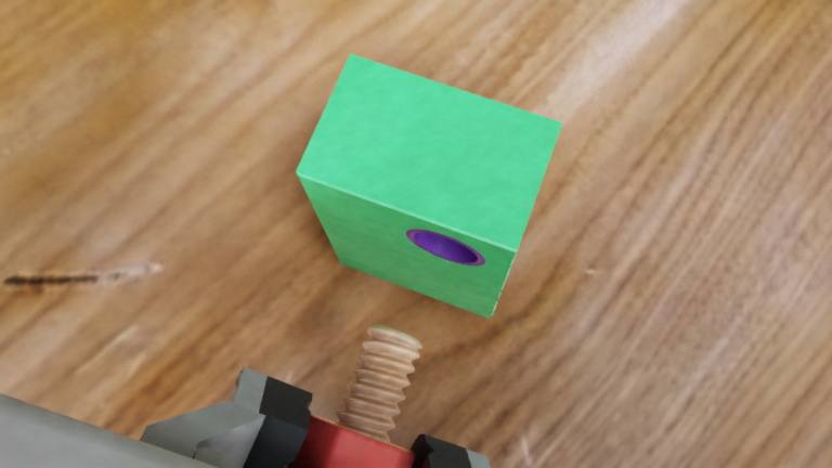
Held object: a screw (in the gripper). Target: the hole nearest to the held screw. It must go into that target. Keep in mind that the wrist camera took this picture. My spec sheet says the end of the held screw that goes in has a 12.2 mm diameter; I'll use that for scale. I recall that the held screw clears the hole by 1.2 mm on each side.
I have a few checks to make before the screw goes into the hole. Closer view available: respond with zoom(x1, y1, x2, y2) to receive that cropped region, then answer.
zoom(230, 98, 600, 468)
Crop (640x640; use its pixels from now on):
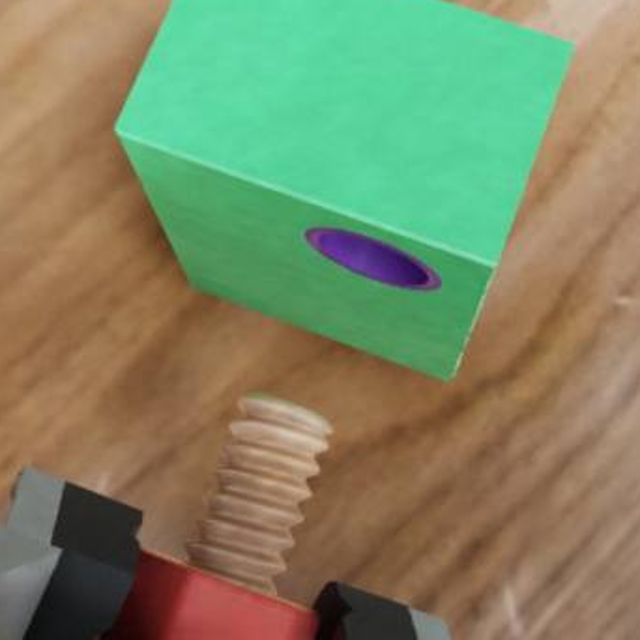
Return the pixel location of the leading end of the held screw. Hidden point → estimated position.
(289, 407)
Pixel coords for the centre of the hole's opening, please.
(372, 260)
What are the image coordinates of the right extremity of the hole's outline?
(427, 281)
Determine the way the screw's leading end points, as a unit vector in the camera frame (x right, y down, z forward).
[0.34, -0.91, 0.25]
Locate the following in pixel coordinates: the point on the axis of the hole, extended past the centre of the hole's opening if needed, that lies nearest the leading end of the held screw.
(313, 413)
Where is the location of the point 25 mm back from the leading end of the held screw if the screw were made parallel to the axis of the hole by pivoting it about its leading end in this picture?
(210, 607)
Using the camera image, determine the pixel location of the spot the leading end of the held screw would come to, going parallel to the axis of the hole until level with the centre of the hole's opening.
(348, 256)
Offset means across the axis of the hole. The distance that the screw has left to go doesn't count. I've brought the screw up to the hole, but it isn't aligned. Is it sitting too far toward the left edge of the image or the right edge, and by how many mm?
The left edge, 3.0 mm
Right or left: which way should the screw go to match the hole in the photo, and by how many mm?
Right, 3.0 mm
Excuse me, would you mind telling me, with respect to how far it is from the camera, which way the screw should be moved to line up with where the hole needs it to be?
Nearer the camera
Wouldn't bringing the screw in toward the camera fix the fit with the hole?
Yes
